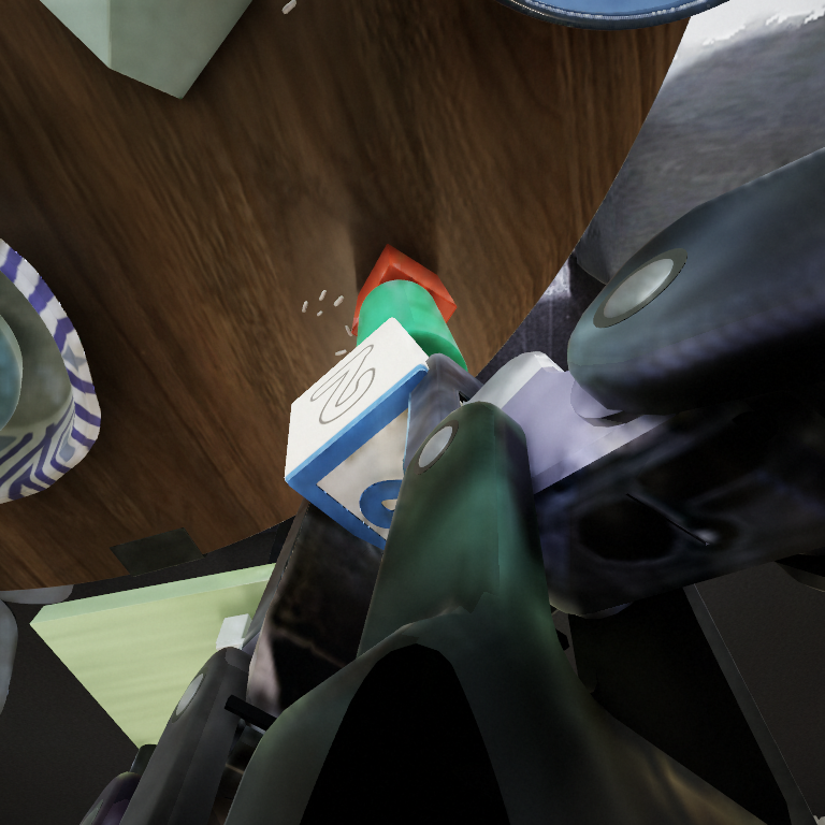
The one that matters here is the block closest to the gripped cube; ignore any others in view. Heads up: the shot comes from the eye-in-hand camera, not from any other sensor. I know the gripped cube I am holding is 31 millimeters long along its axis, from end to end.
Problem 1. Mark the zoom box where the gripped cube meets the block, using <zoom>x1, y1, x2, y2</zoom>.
<zoom>210, 250, 480, 520</zoom>
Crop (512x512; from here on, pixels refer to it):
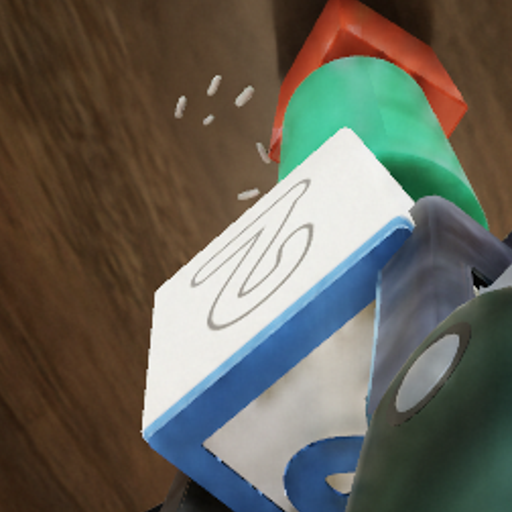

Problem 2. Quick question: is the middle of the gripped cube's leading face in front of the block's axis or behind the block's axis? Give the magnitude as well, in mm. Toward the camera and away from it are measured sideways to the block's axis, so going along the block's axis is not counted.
behind, 1 mm

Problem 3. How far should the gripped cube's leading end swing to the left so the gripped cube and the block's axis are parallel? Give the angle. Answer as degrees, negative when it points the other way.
-7

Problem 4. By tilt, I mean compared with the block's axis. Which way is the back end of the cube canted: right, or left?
It's canted right.

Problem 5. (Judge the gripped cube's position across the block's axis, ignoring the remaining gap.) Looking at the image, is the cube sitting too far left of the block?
Yes

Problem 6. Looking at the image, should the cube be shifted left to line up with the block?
No

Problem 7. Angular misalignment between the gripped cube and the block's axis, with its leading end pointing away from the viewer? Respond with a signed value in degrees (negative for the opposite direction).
0

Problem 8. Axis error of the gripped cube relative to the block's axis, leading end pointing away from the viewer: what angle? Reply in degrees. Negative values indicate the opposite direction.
0
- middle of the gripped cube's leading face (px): (330, 294)
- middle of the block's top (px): (382, 262)
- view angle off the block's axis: 24°
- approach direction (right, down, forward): [-0.07, -0.46, 0.89]
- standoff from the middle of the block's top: 5 mm
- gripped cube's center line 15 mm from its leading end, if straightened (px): (332, 354)
